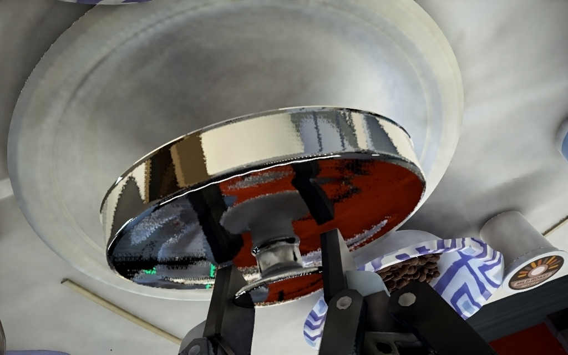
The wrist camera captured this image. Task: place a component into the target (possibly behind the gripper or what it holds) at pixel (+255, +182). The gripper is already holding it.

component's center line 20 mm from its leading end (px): (274, 243)
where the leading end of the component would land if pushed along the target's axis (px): (247, 142)
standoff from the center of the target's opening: 37.9 mm
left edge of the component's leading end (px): (113, 237)
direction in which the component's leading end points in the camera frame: [-0.24, -0.87, 0.43]
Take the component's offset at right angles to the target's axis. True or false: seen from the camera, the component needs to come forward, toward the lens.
False
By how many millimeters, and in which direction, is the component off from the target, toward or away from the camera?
27.7 mm toward the camera
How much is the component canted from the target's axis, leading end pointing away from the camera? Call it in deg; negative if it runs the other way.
-18
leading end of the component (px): (264, 199)
